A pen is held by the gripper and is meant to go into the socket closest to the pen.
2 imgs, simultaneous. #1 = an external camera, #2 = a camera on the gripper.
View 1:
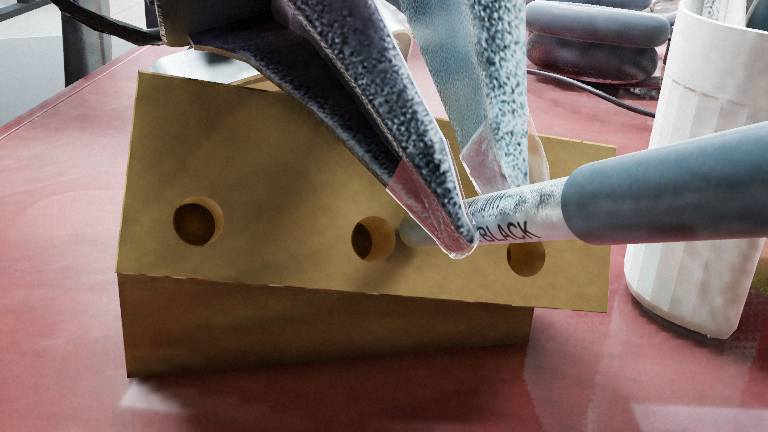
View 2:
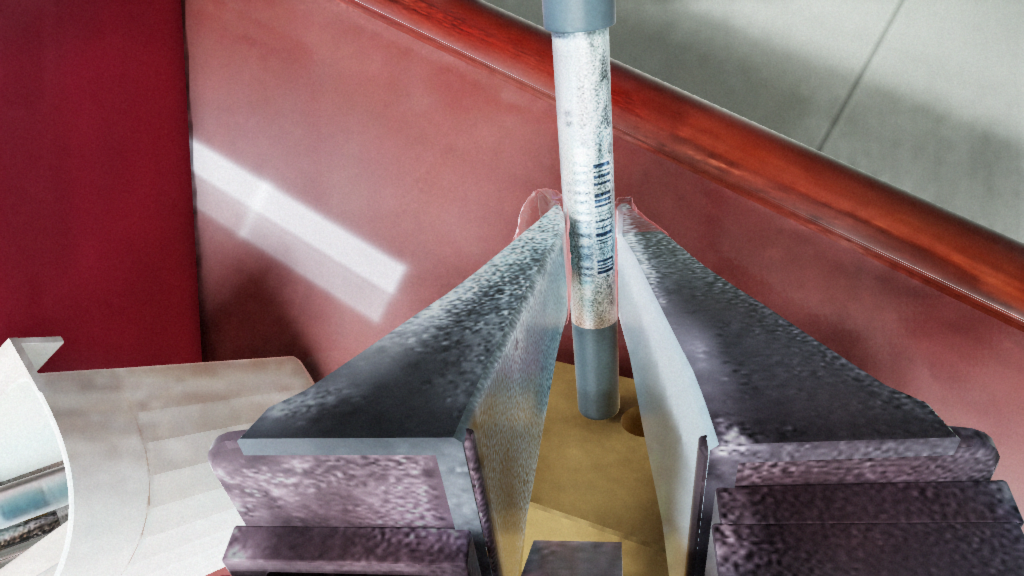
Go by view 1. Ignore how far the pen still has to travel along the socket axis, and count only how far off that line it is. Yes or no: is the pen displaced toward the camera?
No
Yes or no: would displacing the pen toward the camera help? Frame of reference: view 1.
Yes
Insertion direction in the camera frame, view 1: [-0.31, 0.07, 0.95]
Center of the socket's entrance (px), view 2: (647, 420)
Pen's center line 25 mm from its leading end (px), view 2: (593, 305)
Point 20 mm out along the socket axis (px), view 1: (401, 235)
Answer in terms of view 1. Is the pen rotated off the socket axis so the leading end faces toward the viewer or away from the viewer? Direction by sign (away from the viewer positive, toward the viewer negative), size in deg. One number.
1
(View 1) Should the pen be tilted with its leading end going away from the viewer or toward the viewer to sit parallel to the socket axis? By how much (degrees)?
1 deg toward
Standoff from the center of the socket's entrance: 2.2 mm
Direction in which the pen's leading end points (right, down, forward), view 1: [-0.29, 0.06, 0.95]
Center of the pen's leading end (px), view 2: (598, 409)
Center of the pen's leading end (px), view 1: (415, 229)
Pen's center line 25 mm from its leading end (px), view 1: (455, 224)
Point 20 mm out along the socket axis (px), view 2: (644, 338)
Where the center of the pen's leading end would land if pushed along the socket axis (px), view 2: (599, 417)
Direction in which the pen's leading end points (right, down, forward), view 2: [0.09, 0.88, 0.47]
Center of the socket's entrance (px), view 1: (373, 239)
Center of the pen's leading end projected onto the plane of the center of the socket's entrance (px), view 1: (412, 230)
